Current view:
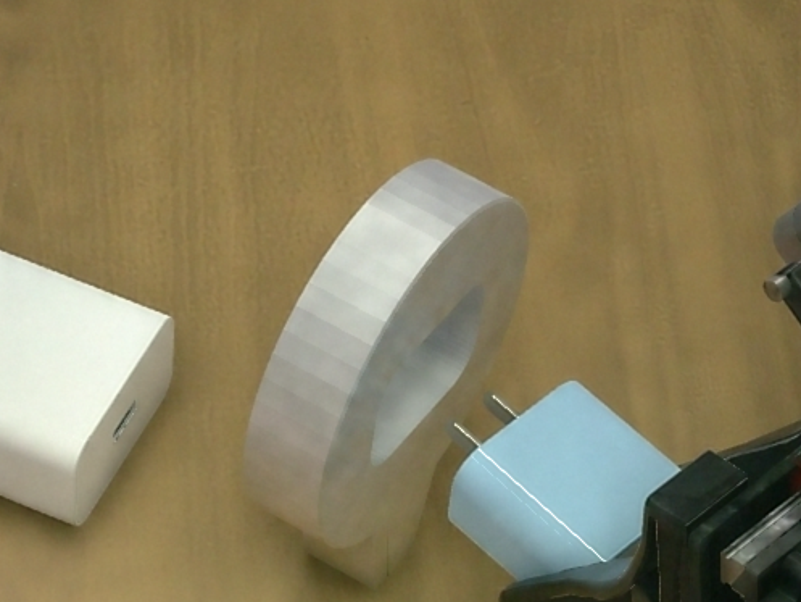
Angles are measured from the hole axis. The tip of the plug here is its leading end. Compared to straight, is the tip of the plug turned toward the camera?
No
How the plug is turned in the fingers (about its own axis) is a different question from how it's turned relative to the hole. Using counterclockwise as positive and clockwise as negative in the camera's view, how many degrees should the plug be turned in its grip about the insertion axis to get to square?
-1.8°
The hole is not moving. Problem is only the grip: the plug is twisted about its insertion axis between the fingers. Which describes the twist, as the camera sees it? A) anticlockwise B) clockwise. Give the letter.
A
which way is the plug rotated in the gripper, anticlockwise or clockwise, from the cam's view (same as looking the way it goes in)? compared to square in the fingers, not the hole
anticlockwise
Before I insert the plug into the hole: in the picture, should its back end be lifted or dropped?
Lifted
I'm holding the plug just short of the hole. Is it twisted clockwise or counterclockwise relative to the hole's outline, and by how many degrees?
Counterclockwise, 5.9 degrees.
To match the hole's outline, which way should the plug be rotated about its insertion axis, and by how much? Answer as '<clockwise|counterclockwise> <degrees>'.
clockwise 5.9
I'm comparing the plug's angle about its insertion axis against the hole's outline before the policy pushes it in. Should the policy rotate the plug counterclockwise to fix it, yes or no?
No.
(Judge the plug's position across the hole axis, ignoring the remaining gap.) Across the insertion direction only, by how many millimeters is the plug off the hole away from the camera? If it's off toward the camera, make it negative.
+7 mm
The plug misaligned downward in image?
Yes
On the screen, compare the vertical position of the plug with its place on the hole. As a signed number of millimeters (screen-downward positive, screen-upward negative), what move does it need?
-3 mm
